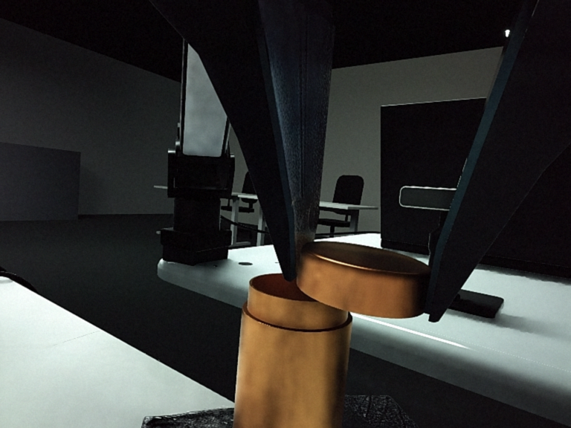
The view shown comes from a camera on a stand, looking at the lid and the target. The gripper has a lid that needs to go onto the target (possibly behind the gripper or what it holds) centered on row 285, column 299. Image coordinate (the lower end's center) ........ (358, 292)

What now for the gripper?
Swing the lid's rear end 4° left, pivoting on its lower end. Move the lid 16.7 mm left and 12.1 mm away from the camera. Then guide it straight on.
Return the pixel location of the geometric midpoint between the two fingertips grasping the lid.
(359, 294)
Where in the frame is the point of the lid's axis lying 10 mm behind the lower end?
(365, 255)
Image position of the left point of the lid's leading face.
(296, 280)
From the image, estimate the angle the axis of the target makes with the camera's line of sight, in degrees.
75
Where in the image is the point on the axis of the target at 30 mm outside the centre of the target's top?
(308, 186)
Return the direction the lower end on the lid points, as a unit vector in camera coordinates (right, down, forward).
[-0.15, 0.98, 0.10]
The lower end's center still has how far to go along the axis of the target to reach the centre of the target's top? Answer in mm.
3.2 mm
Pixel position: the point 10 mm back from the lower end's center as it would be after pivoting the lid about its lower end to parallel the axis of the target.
(362, 255)
